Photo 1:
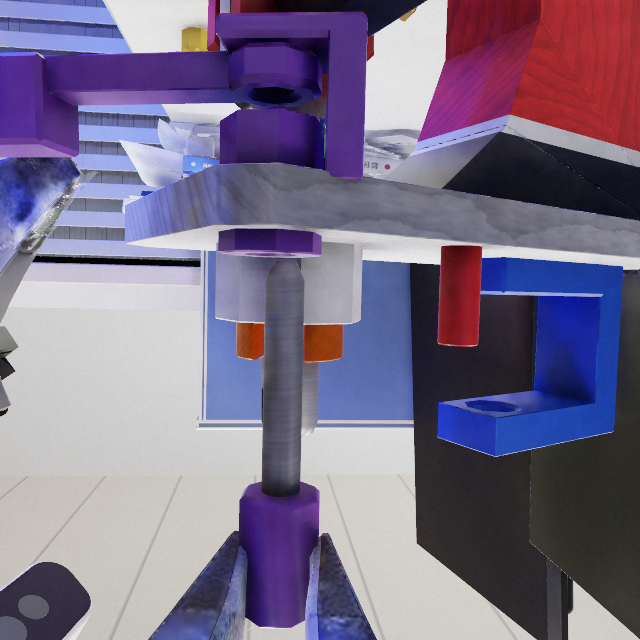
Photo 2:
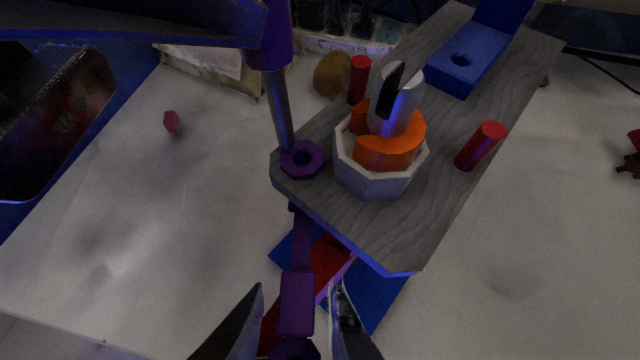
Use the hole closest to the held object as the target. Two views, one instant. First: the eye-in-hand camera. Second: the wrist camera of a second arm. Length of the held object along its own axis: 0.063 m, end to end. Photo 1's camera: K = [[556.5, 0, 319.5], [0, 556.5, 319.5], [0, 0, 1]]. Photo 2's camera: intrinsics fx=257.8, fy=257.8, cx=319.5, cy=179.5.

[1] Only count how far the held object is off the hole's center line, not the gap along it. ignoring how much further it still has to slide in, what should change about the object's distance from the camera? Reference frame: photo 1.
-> make it farther

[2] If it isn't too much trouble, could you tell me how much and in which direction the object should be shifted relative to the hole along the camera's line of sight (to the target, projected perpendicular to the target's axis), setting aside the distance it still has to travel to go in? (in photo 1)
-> 6.7 mm away from the camera

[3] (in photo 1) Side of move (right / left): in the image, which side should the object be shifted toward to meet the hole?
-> Left

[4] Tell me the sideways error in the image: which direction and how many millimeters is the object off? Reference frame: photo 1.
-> Right, 2.7 mm

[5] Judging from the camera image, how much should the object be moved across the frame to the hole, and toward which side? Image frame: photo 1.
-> 2.7 mm toward the left
